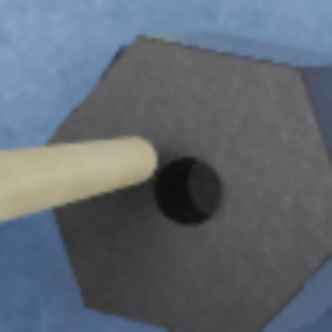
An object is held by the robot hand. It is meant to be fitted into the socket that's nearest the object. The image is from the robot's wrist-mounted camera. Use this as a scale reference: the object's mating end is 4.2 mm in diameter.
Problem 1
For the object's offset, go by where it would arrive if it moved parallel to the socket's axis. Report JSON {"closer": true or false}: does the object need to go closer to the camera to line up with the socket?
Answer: {"closer": false}
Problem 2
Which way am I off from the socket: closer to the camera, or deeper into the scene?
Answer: Closer to the camera.
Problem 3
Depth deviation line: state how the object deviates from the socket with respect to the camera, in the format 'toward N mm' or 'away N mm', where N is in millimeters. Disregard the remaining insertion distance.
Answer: toward 3.4 mm
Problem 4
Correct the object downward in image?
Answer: Yes
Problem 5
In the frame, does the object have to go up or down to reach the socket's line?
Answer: It has to go down in the frame.
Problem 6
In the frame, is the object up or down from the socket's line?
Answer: It's up from the line in the frame.
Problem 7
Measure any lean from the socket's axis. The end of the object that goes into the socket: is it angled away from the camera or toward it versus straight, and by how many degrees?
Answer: Away from the camera, 1.9°
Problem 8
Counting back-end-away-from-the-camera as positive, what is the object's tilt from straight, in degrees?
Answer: -1.9 degrees
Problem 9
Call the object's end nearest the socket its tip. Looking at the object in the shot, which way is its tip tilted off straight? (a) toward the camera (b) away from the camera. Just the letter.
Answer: b
